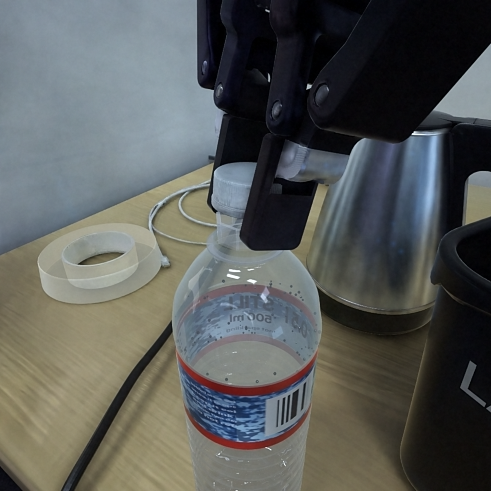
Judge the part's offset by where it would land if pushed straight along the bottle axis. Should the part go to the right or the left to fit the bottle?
It should go to the left.
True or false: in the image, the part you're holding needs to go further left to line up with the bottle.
True
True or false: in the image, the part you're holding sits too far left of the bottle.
False
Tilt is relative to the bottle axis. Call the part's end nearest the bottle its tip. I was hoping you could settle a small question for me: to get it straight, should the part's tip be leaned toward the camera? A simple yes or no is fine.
No
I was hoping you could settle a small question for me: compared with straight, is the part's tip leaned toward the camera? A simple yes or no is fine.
Yes
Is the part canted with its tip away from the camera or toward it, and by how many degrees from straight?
Tip toward the camera, 2°
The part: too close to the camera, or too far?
Too far
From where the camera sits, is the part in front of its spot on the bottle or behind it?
behind
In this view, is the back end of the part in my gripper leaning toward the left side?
No
